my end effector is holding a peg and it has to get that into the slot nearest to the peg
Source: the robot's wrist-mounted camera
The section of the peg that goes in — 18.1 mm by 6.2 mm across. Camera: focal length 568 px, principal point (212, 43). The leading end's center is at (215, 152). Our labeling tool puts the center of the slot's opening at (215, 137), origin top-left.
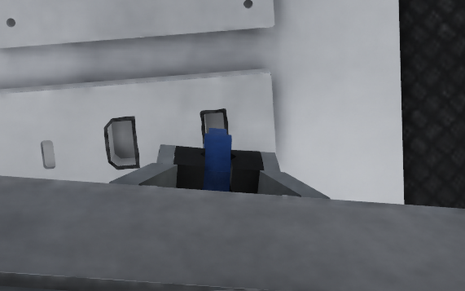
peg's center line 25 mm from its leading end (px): (215, 185)
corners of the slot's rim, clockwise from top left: (203, 113), (223, 112), (226, 159), (207, 161)
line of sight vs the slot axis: 18°
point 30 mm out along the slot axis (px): (216, 165)
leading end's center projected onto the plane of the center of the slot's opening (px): (215, 133)
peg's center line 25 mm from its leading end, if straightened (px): (216, 180)

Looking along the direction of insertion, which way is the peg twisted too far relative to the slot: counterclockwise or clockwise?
clockwise

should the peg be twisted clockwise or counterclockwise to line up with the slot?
counterclockwise

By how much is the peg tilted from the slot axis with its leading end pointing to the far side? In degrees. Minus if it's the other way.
-3

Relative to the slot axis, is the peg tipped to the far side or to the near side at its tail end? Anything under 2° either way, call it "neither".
far side

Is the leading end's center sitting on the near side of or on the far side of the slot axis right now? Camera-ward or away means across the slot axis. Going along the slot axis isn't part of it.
near side

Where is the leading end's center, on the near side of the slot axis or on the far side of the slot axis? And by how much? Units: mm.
near side, 1.6 mm

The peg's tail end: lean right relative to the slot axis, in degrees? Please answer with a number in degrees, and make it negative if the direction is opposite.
-1
